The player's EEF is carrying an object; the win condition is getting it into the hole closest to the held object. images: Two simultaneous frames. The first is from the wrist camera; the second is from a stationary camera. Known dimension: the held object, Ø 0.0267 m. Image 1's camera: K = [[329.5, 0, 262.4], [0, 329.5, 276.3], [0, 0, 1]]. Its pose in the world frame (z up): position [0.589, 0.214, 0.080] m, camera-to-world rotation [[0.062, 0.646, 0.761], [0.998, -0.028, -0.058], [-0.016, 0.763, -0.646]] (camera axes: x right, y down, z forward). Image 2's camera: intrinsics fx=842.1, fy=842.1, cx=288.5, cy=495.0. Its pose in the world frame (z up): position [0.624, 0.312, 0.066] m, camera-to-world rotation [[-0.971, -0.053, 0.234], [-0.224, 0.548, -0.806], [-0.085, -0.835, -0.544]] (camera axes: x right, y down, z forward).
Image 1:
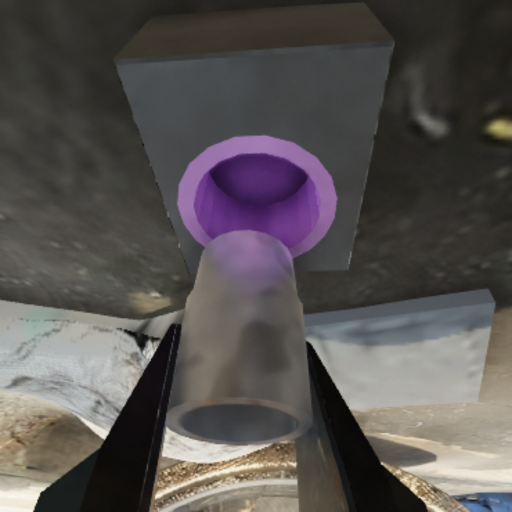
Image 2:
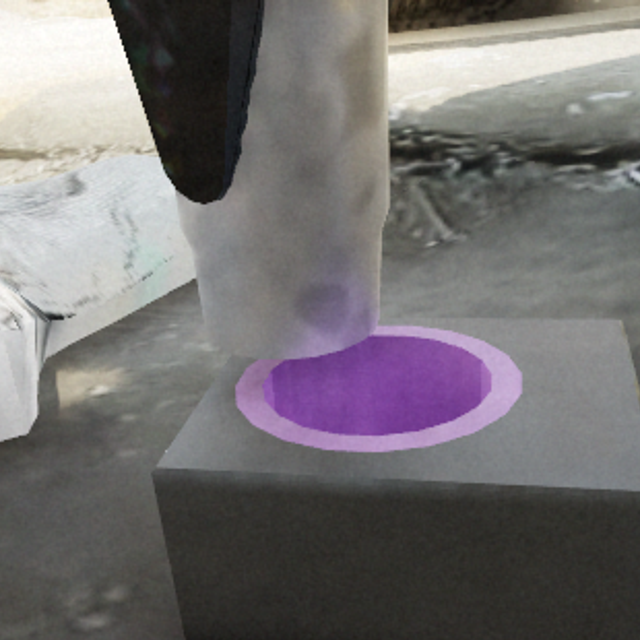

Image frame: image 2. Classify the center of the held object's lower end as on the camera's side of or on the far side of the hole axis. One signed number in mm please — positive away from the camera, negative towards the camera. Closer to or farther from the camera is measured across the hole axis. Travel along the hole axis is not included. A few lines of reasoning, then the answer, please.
Image 2: leading end at x=292, y=322, hole at x=375, y=379
Image 1: leading end at x=247, y=264, hole at x=257, y=211
Let g be the gap along the axis, d the offset away from image 2's camera, and s the offset to the right in image 2
s ≈ -11.0 mm
In image 2 it looks 8.4 mm out along the axis: 0.9 g + 0.43 d + 0.02 s = 8.4
In image 1 it looks -2.1 mm across the axis (right is positive): -0.95 d - 0.31 s = -2.1
Solving: g = 6.8 mm, d = 5.8 mm
Final answer: +5.8

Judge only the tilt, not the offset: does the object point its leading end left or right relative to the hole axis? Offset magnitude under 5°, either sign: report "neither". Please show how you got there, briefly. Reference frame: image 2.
Leading end at x=292, y=322
30 mm back along its center line: x=274, y=85
If it were straight, that would be at x=271, y=85
The difference has a component of 3.0 px right
At about 8.38 px/mm, that's 3.0 / 8.38 = 0.4 mm
Its rear end leans asin(0.4 / 30) = 1° that way, so its leading end points left
Final answer: neither

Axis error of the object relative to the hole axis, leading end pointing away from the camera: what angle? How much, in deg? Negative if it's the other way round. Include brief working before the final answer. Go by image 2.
Leading end at x=292, y=322
30 mm back along its center line: x=274, y=85
If it were straight, that would be at x=271, y=85
The difference has a component of 0.5 px towards the camera
At about 1.21 px/mm, that's 0.5 / 1.21 = 0.4 mm
Its rear end leans asin(0.4 / 30) = 1° that way, so its leading end points away from the camera
Final answer: +1

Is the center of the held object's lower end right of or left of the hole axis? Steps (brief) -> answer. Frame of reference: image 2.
Leading end at x=292, y=322, hole at x=375, y=379
Gap along the axis ≈ 6.8 mm
Pushed straight in, it lands at x=296, y=367
Its miss has a component of 78.7 px left
Scale that way ≈ 7.16 px/mm
Offset = 78.7 / 7.16 = 11.0 mm
Final answer: left
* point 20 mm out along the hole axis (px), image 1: x=254, y=272
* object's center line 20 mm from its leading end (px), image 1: x=243, y=330
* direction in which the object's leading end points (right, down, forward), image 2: [0.07, 0.83, 0.56]
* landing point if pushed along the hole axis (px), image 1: x=248, y=246
